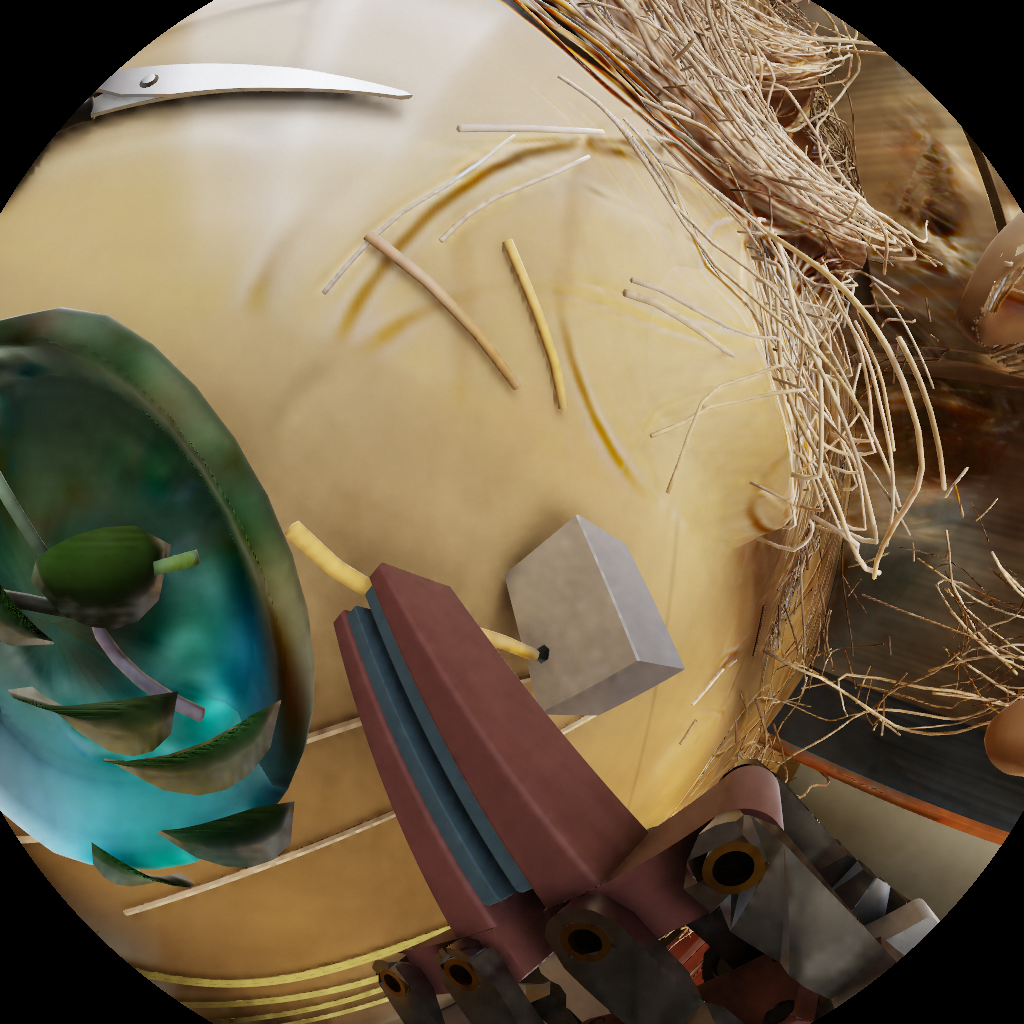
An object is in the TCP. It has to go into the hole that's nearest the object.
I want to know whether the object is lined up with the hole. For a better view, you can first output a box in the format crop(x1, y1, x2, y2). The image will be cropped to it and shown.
crop(450, 580, 570, 700)
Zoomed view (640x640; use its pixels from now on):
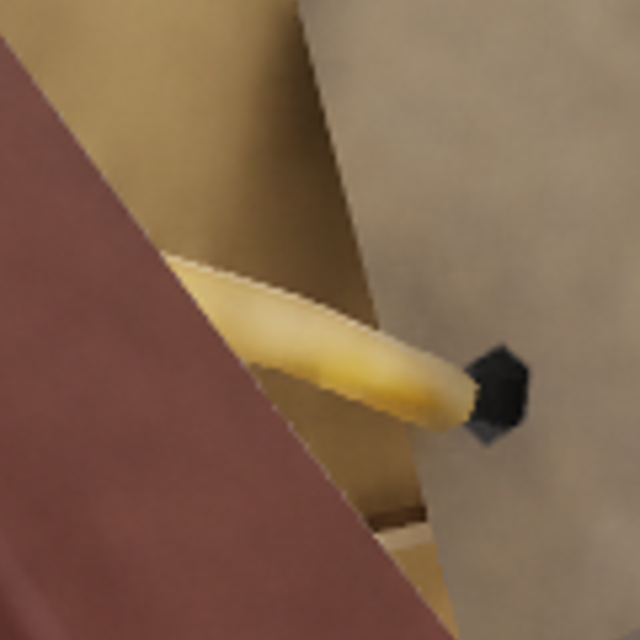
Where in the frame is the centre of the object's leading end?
(451, 400)
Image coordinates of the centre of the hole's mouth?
(494, 394)
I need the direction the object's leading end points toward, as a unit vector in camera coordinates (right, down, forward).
[0.63, 0.48, 0.61]
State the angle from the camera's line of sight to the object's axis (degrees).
40
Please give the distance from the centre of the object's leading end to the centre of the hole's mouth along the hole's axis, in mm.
0.4
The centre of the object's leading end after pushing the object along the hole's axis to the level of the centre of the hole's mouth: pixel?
(455, 401)
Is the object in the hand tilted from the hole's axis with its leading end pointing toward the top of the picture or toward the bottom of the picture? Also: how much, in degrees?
6° down
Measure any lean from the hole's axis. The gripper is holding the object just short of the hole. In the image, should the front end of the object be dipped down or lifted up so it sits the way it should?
up
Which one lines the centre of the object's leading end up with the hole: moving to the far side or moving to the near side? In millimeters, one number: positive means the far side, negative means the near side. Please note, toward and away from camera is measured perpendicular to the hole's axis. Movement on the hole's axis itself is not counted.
-2.7
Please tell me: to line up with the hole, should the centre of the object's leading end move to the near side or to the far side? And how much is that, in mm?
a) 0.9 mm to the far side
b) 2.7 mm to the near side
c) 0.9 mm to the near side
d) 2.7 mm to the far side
b
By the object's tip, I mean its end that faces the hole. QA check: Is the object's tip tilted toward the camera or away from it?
The tip is tilted 5° away from the camera.
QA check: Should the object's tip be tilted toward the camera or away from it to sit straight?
The tip should be tilted 5° toward the camera.
